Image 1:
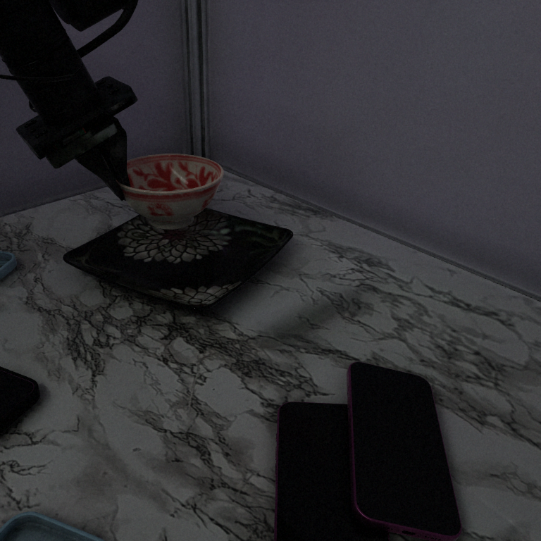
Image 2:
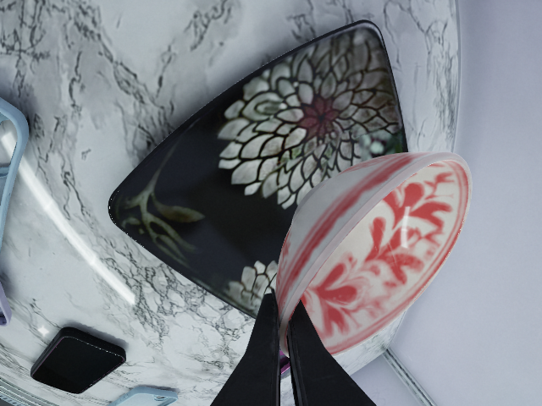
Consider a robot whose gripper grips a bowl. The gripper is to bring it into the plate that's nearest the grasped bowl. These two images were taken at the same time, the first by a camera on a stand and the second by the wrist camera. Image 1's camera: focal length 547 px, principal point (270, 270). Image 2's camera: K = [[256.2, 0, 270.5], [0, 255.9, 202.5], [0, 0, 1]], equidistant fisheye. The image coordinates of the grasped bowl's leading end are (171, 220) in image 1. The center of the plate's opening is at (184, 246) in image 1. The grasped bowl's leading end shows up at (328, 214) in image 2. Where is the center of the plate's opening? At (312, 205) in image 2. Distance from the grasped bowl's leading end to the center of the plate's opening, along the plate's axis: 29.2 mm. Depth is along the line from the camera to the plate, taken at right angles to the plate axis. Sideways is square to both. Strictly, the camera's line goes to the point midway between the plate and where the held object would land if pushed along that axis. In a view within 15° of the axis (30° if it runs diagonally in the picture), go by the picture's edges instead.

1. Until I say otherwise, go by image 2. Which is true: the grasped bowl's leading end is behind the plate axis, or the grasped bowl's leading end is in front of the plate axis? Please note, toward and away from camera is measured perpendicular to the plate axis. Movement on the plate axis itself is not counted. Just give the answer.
In front
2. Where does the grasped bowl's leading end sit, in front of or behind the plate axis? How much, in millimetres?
15.1 mm in front
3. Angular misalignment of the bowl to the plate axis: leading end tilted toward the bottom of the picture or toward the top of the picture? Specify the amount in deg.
1 degree down
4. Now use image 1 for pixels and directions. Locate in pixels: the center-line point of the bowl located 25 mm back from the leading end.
(170, 199)
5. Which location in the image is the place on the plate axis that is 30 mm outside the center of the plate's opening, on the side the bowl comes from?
(183, 222)
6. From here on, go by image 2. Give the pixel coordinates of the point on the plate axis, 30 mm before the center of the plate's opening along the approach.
(337, 229)
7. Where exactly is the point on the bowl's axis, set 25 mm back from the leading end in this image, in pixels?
(355, 239)
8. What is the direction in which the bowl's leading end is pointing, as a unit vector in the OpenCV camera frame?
[-0.42, -0.48, 0.77]
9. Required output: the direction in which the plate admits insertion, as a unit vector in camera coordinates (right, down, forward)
[-0.41, -0.49, 0.77]
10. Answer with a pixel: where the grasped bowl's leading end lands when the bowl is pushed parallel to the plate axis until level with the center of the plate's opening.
(302, 191)
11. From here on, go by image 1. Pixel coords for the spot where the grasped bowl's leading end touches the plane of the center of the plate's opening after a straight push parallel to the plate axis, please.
(172, 243)
